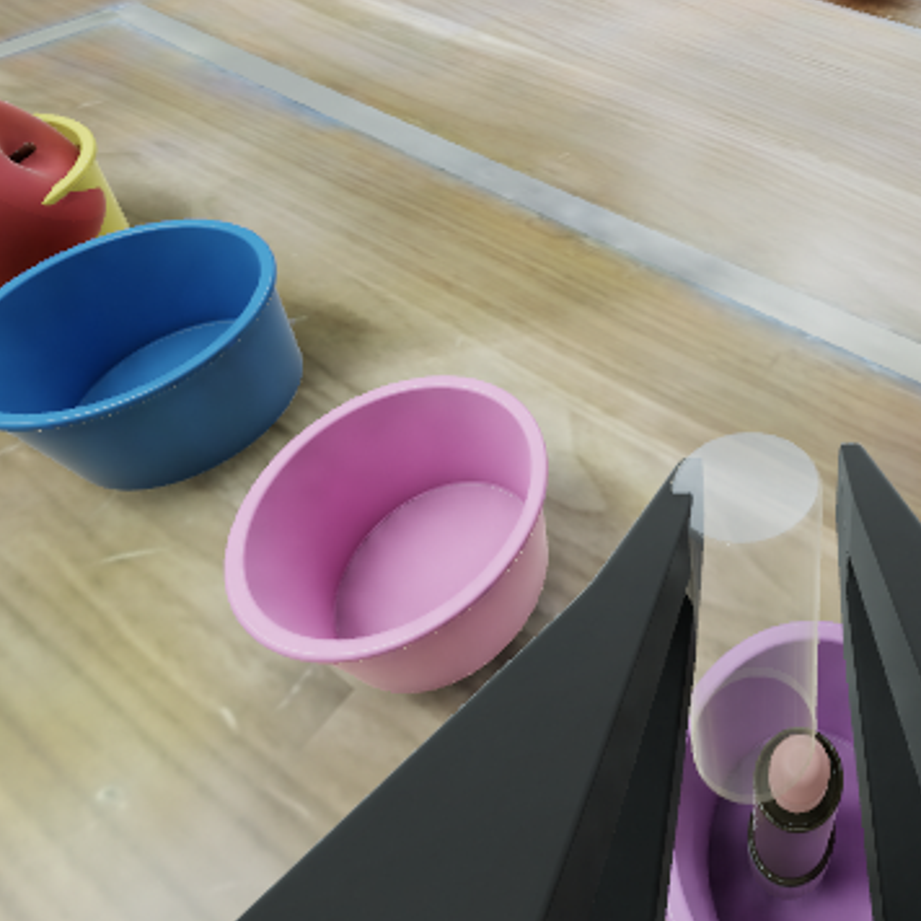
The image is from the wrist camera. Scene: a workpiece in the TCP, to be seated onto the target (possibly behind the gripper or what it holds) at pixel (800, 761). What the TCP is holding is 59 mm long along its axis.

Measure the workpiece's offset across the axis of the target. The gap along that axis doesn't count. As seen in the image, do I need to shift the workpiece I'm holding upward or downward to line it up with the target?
downward
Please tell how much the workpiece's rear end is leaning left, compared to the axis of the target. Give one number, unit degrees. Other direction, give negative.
+2
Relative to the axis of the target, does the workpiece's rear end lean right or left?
left
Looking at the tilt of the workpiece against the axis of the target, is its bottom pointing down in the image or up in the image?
down
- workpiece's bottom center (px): (754, 735)
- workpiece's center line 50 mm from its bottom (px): (752, 530)
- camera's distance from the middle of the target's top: 15.9 cm
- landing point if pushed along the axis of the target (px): (754, 747)
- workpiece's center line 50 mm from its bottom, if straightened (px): (758, 613)
